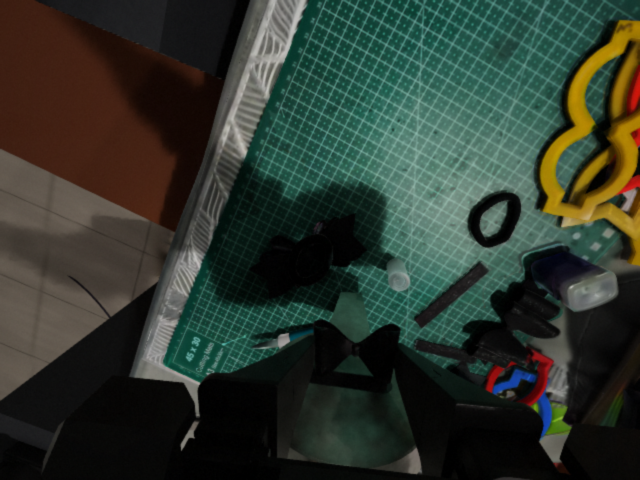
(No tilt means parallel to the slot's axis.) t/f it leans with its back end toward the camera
false

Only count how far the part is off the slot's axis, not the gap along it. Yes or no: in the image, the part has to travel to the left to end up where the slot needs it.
Yes

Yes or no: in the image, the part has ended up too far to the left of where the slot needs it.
No
